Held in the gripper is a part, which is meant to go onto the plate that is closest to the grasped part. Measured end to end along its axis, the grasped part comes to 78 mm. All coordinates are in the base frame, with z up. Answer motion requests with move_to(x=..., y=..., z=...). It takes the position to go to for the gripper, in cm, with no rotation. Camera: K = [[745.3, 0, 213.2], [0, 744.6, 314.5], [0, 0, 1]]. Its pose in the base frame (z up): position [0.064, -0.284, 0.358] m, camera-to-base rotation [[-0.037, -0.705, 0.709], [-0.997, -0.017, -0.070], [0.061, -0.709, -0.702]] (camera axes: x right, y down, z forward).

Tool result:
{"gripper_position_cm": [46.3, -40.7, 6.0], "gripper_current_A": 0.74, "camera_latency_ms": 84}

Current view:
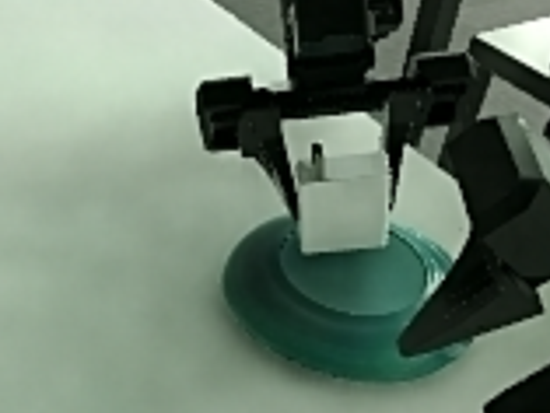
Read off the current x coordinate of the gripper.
46.3 cm
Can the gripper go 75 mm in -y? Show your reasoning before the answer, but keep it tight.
Now at [46.3, -40.7, 6.0]
Move by [0.0, -7.5, 0.0]
x: 46.3 + 0.0 = 46.3
y: -40.7 - 7.5 = -48.2
z: 6.0 + 0.0 = 6.0
Answer: move_to(x=46.3, y=-48.2, z=6.0)
